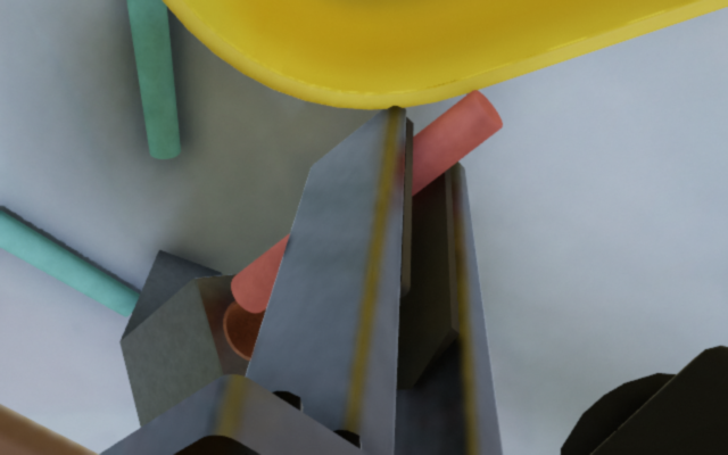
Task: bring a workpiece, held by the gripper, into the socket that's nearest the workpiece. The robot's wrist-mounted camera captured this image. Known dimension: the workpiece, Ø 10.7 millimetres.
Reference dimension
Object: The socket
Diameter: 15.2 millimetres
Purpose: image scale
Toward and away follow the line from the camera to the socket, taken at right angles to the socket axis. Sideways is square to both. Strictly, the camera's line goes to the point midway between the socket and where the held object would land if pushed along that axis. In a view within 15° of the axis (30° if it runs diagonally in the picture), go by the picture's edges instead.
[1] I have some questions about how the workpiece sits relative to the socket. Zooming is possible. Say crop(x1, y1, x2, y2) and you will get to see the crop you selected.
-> crop(120, 200, 310, 390)
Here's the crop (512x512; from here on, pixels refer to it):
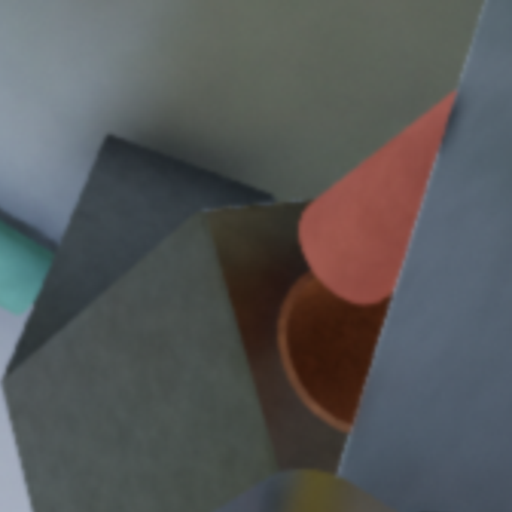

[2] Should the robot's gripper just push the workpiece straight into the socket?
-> No. Tilt the workpiece's tail end 14 degrees towards the camera, pivoting on its leading end. Move the workpiece 7.8 mm down in the image. Then guide it straight in.

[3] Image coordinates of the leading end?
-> [343, 253]

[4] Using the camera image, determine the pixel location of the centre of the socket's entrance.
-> [360, 347]

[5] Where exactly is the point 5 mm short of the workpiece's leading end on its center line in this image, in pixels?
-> [379, 225]

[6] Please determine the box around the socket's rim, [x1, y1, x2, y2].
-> [287, 270, 430, 427]

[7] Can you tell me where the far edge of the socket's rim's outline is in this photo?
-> [412, 308]

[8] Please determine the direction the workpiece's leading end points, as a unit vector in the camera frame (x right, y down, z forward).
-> [-0.72, 0.54, 0.44]

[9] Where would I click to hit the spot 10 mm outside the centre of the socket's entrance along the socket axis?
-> [418, 308]

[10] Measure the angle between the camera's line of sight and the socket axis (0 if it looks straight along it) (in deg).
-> 37 degrees

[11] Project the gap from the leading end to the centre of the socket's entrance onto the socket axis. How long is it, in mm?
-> 5.7 mm

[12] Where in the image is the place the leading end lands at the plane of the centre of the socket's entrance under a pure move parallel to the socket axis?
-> [312, 277]
